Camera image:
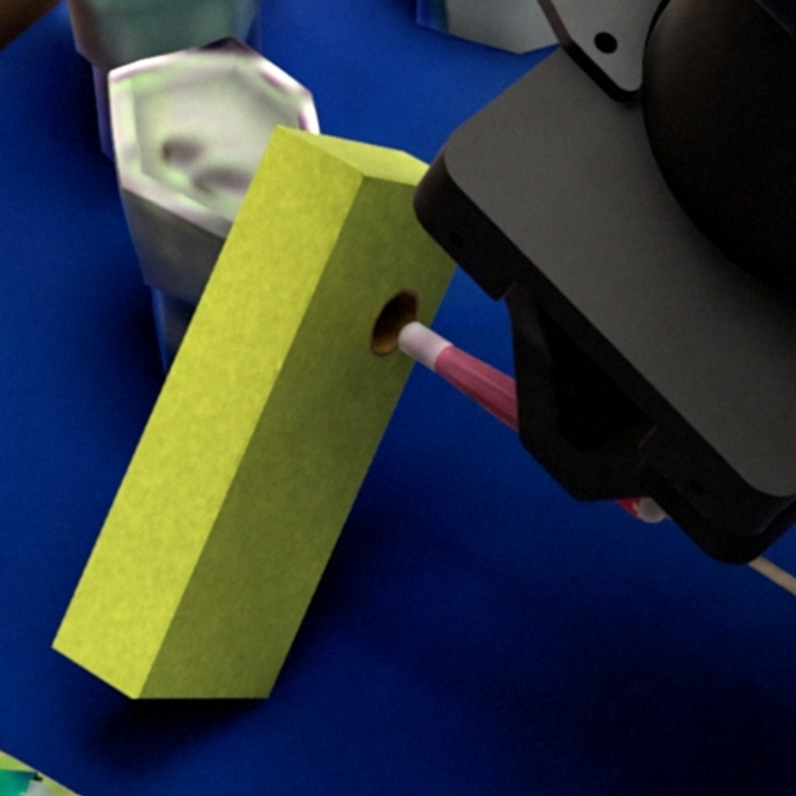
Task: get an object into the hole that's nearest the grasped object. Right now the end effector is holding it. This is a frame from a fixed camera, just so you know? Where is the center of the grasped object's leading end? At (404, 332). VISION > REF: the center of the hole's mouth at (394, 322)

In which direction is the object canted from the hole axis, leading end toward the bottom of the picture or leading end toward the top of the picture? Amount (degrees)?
4 deg up

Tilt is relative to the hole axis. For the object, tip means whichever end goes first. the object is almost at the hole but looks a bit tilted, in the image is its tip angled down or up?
its tip is angled up.
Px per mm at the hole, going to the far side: 3.2
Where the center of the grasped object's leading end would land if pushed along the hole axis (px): (396, 328)

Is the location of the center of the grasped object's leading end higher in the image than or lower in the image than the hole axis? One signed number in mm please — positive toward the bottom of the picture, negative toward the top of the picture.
0.6

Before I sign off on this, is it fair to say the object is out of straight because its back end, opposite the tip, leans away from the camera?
Yes

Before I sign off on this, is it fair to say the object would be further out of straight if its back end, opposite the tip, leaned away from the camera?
Yes

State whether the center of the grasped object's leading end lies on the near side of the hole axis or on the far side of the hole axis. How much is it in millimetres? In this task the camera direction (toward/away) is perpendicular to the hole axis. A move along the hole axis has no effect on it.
1.6 mm to the far side
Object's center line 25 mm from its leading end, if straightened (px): (526, 400)
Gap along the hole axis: 1.6 mm
